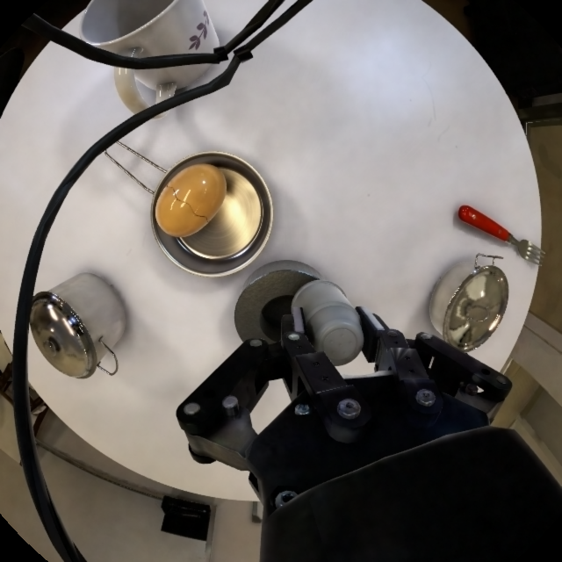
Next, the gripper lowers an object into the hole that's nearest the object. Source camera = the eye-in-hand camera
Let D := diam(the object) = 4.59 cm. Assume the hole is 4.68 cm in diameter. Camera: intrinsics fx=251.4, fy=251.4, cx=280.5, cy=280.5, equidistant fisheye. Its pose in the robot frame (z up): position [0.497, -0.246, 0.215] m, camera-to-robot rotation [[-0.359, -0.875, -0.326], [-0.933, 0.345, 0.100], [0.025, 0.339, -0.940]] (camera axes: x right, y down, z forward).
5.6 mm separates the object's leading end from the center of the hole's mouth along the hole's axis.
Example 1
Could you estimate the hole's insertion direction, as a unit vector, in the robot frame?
[0.00, 0.00, -1.00]
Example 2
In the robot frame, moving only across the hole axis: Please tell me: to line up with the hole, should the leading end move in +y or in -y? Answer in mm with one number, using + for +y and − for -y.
+29.3
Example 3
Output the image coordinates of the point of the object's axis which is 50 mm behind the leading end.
[332, 330]
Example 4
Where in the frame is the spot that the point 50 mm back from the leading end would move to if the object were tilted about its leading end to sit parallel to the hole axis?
[332, 341]
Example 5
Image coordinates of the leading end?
[319, 307]
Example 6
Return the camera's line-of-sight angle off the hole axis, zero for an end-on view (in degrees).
29°
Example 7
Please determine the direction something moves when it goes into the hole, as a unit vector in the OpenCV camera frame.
[-0.03, -0.34, 0.94]
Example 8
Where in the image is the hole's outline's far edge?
[293, 342]
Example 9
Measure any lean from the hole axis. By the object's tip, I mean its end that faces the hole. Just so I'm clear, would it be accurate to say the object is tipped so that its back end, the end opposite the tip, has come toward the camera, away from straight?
Yes
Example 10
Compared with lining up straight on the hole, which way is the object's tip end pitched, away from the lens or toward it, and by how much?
Away from the lens, 9°
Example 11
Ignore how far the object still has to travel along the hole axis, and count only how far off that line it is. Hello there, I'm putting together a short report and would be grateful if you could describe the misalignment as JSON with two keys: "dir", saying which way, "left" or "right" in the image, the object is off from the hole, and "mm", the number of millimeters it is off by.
{"dir": "right", "mm": 28.5}
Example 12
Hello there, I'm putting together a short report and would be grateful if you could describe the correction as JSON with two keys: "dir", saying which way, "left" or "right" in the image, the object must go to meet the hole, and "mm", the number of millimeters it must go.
{"dir": "left", "mm": 28.5}
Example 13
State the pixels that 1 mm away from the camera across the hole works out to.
1.0
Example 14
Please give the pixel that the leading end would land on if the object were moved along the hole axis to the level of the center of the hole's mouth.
[318, 304]
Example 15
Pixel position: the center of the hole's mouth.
[287, 320]
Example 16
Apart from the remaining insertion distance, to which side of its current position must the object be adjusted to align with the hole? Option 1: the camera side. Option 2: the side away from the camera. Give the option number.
2
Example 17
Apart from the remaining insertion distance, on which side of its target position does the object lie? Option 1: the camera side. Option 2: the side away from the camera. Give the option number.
1
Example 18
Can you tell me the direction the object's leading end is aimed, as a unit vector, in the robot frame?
[-0.16, 0.04, -0.99]
